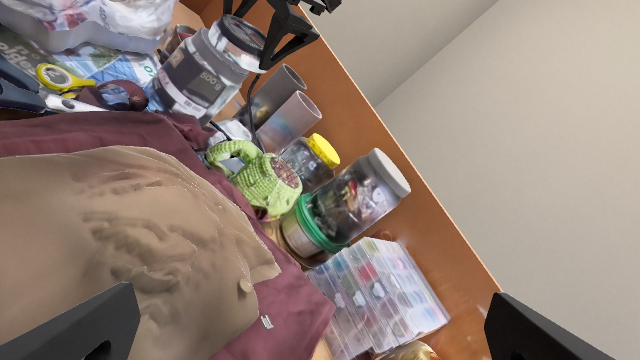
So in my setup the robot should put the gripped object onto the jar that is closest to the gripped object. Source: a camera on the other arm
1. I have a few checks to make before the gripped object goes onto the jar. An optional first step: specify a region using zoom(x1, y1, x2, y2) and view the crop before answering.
zoom(170, 0, 290, 120)
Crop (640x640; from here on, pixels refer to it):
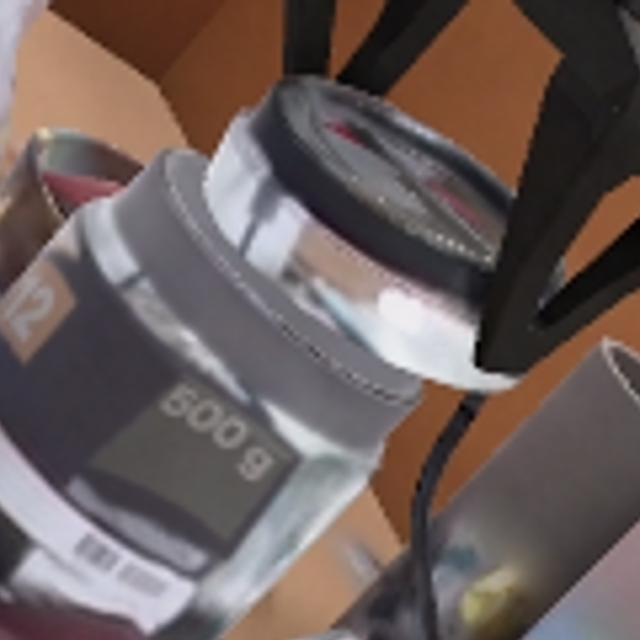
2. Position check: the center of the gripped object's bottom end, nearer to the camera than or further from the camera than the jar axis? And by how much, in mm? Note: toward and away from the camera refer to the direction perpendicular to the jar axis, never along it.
Unclear from this view: probably between 12.0 mm nearer and 8.0 mm further. A closer look or another angle would help.
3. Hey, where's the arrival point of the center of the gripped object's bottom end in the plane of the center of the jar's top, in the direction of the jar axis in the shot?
(334,318)
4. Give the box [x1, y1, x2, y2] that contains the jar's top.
[158, 145, 425, 402]
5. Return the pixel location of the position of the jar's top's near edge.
(264,309)
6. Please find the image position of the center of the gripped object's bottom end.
(370,278)
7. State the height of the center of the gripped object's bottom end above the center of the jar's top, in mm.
13.4
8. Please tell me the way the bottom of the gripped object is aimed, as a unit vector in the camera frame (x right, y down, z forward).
[-0.57, 0.67, 0.47]
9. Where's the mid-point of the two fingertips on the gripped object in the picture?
(396,256)
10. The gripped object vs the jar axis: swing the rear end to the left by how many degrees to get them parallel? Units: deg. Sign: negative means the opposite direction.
-12
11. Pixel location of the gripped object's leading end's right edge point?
(522,380)
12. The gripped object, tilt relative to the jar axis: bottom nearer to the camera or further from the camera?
Further
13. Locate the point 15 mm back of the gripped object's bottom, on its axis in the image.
(400,225)
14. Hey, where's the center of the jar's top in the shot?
(298,275)
